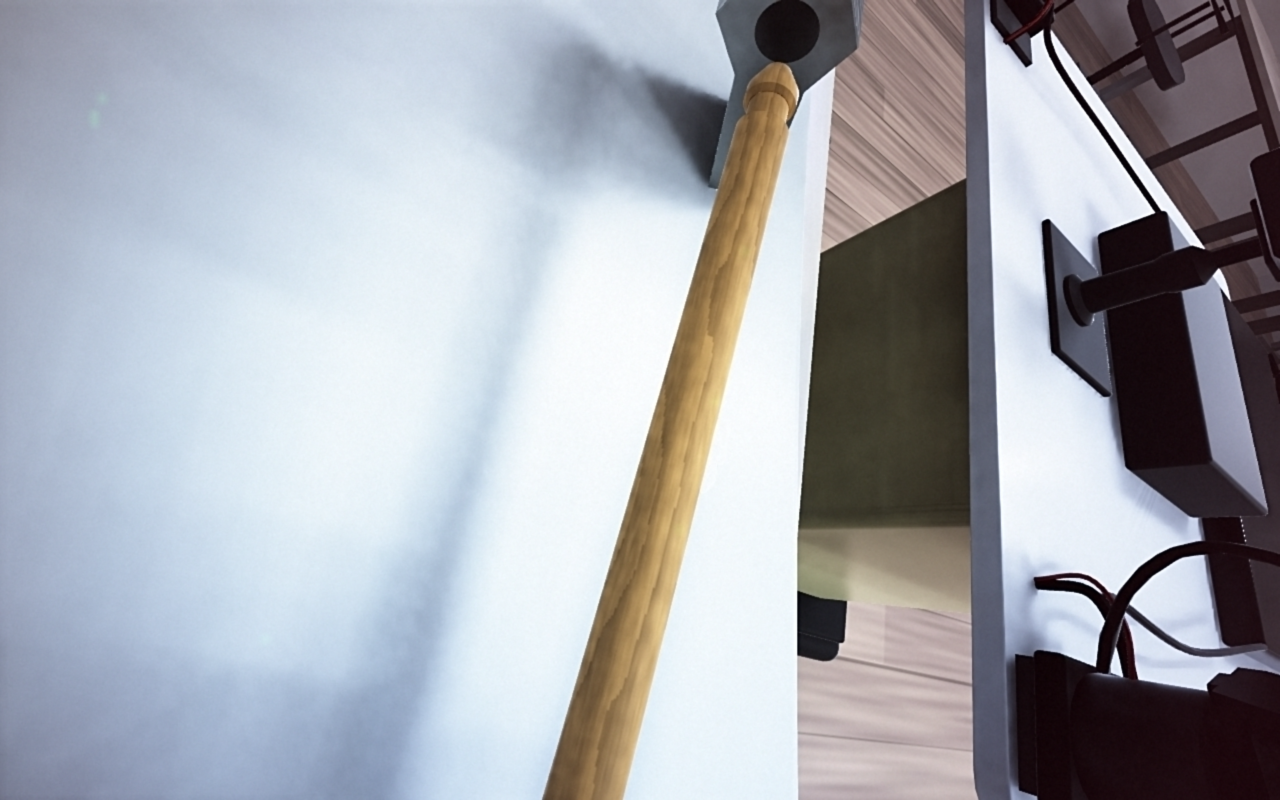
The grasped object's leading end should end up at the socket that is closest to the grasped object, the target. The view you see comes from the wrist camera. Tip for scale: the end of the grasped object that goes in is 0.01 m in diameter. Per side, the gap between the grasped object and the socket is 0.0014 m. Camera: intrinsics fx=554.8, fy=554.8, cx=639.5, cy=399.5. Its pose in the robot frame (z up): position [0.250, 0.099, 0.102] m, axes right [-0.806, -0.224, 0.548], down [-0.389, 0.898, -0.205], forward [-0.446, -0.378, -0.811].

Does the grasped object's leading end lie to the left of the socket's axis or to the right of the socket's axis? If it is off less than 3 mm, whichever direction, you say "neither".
neither

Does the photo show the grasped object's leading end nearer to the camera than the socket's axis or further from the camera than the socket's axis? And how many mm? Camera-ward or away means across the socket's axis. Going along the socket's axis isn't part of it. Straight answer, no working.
1 mm further

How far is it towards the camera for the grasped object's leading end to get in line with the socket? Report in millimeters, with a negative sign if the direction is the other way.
1

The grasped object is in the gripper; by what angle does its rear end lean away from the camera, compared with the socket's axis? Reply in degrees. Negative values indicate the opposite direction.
4.5

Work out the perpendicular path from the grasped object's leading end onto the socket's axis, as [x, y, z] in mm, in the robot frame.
[0.5, 0.0, 1.0]

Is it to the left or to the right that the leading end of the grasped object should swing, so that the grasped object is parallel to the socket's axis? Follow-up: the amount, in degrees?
3.1° left

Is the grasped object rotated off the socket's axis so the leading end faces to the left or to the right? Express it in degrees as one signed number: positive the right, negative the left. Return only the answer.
3.1

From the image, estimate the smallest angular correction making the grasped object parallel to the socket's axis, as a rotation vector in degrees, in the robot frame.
[5, 0, 0]

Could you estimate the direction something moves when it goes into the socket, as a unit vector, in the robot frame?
[0.00, -1.00, 0.00]

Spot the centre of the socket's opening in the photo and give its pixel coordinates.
(786,32)

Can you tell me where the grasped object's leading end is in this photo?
(777,74)

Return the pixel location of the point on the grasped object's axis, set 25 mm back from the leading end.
(749,177)

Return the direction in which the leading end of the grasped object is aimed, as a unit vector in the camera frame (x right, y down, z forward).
[0.27, -0.91, 0.30]

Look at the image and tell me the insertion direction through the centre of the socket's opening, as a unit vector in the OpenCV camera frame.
[0.22, -0.90, 0.38]

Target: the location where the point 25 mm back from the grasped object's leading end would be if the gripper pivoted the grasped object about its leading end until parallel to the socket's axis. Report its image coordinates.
(758,170)

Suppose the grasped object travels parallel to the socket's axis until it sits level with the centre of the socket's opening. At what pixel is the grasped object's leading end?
(784,37)

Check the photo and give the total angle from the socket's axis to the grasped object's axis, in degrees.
5.5
